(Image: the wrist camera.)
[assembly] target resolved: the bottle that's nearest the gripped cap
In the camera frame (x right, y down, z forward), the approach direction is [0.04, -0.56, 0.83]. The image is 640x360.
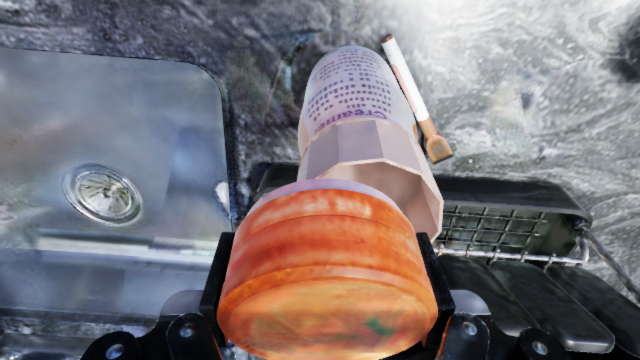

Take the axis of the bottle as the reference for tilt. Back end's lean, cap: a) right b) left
a
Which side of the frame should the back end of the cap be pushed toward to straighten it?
Left
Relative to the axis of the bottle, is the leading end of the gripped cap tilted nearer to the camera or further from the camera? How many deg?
10° nearer
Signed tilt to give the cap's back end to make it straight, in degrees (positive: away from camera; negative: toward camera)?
-10°
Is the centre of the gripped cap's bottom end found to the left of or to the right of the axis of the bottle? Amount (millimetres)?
18.0 mm left
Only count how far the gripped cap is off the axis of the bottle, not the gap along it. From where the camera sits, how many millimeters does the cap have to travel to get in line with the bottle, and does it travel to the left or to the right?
18.0 mm, to the right
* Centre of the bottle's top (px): [366, 222]
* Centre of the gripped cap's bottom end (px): [324, 236]
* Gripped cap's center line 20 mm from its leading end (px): [325, 280]
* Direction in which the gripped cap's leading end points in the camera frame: [-0.02, -0.70, 0.72]
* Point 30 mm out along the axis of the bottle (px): [373, 278]
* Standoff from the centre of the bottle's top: 8.6 mm
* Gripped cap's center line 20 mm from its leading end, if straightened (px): [322, 274]
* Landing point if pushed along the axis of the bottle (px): [324, 222]
